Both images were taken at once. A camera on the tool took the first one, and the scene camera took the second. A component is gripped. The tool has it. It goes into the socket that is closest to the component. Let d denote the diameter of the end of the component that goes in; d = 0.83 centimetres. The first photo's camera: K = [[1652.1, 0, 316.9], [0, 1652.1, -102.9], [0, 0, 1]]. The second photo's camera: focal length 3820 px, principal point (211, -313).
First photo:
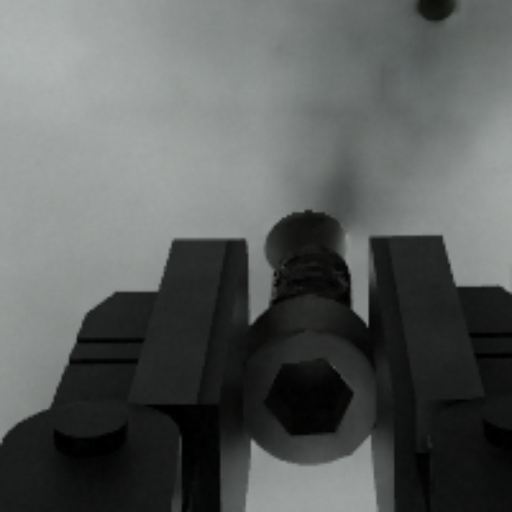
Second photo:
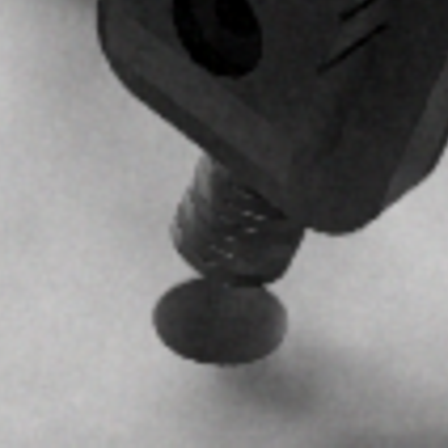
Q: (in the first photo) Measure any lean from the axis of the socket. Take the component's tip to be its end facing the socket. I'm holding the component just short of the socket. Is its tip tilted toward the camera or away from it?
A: Away from the camera.
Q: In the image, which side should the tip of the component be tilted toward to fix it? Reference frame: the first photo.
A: Left
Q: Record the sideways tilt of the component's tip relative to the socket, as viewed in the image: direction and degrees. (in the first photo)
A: Right, 4°
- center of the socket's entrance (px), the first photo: (306, 247)
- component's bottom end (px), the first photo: (311, 281)
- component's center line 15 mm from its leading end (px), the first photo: (309, 338)
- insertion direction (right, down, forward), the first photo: [-0.09, -0.40, 0.91]
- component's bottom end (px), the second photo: (230, 244)
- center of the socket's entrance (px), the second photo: (221, 319)
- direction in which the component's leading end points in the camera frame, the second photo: [-0.31, 0.77, 0.56]
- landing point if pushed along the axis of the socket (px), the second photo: (226, 321)
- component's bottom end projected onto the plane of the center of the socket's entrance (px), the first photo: (306, 244)
